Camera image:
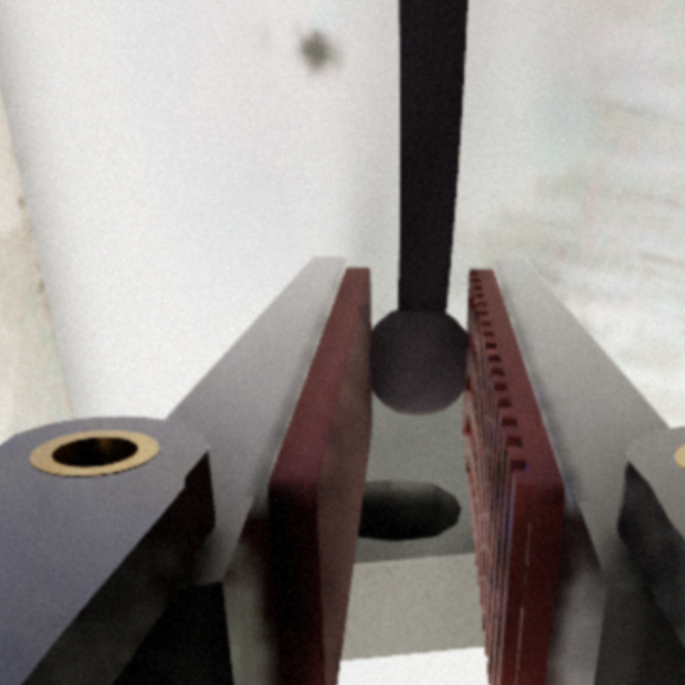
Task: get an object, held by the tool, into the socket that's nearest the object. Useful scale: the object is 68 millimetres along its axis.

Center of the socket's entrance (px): (393, 509)
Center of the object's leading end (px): (418, 413)
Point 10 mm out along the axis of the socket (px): (392, 447)
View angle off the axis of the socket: 55.1°
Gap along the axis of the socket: 13 mm
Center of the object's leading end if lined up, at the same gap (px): (392, 425)
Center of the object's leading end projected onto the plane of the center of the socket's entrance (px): (417, 496)
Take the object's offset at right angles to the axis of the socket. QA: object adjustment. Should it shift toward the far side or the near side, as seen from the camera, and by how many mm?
Near side, 3 mm
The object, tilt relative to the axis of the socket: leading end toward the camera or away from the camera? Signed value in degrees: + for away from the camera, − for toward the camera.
-4.6
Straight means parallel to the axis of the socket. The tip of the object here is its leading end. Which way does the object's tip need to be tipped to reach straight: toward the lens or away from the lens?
Away from the lens, by 4.6°.
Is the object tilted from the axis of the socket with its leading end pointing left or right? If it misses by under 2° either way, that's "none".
none
